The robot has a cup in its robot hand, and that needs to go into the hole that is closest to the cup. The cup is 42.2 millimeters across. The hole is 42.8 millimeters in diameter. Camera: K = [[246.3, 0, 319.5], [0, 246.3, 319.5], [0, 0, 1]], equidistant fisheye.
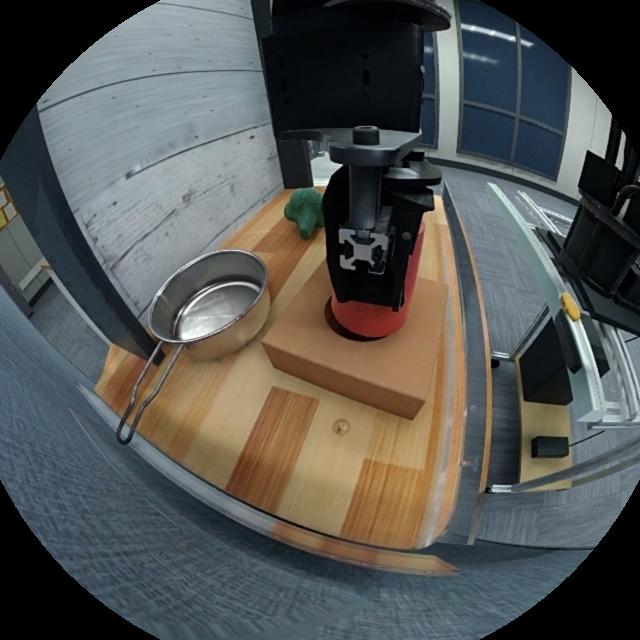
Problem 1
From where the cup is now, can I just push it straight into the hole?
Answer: Not yet. Swing the cup's upper end 6° left, pivoting on its leading end. Shift the cup 4 mm left and 1 mm to the near side. Then guide it straight in.
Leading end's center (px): [370, 305]
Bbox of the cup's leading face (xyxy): [331, 279, 408, 337]
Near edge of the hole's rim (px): [361, 341]
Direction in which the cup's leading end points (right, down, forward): [0.02, 0.63, 0.78]
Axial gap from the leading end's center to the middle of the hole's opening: 3 mm
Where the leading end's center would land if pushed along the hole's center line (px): [370, 309]
